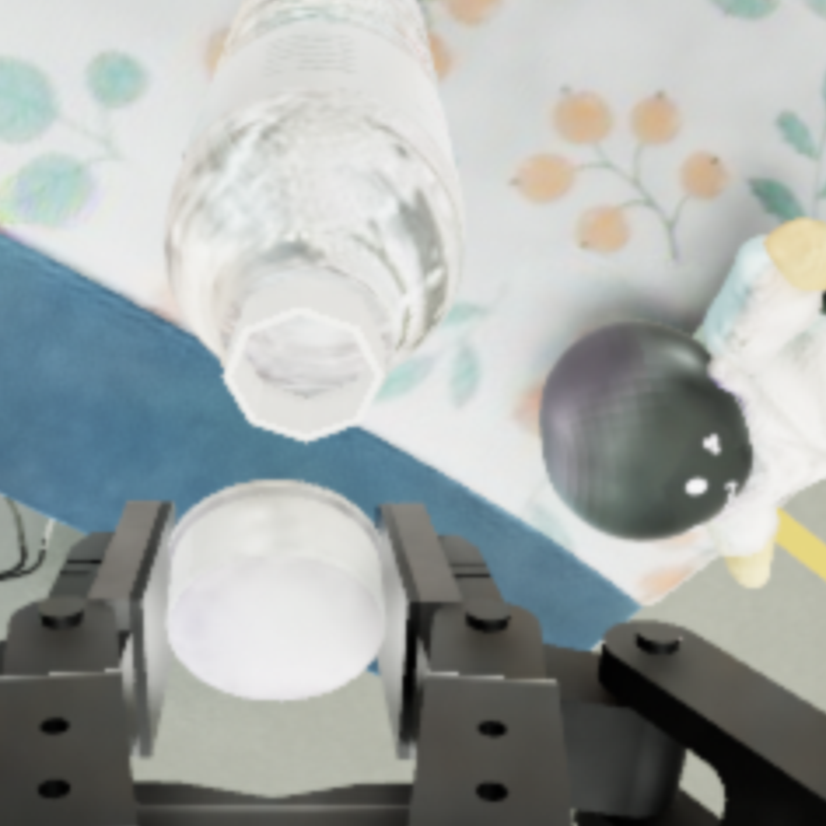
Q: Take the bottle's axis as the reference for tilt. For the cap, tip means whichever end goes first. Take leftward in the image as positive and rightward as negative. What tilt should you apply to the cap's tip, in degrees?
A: -3°
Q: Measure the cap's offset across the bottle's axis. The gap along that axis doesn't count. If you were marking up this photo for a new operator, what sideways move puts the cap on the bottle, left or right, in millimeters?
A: Right, 1.8 mm
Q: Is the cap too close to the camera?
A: No.
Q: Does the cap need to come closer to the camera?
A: Yes.
